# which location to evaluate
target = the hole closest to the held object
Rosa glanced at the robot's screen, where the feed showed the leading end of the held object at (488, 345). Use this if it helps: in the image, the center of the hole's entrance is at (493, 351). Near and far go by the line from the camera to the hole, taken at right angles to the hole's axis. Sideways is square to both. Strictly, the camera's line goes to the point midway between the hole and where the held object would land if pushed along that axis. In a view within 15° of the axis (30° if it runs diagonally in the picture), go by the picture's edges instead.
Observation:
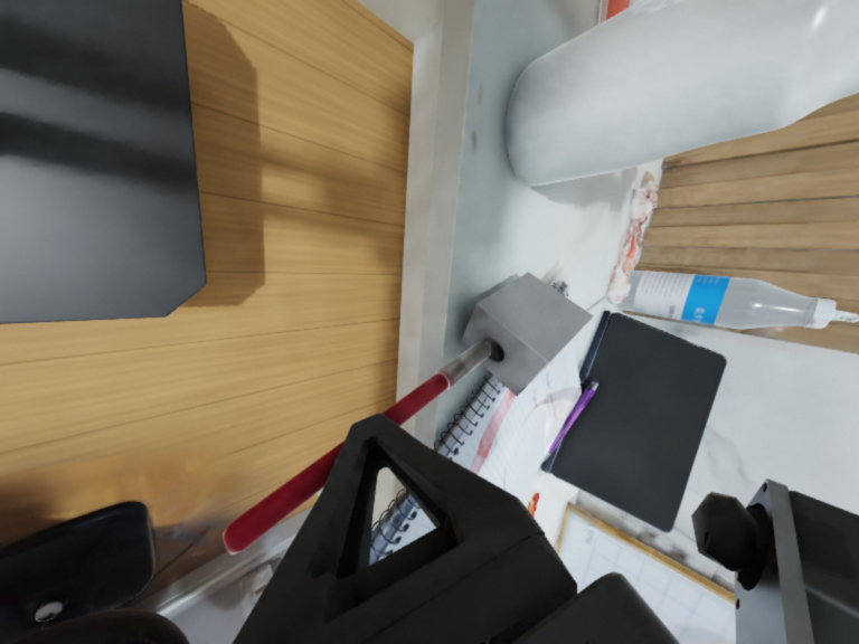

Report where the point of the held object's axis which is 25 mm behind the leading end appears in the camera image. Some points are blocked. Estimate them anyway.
(462, 365)
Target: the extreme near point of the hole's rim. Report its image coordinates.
(500, 346)
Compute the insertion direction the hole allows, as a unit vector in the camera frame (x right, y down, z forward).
[0.73, -0.43, 0.53]
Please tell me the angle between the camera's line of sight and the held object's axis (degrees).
51
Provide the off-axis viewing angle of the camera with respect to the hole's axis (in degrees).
50
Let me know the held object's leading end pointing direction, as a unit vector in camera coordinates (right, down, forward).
[0.74, -0.42, 0.53]
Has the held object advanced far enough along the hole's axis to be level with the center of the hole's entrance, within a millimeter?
yes
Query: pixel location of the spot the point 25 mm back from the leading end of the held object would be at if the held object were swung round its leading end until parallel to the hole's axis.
(462, 366)
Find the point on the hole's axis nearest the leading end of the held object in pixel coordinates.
(493, 351)
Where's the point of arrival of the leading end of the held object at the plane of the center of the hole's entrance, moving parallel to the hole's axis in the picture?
(488, 345)
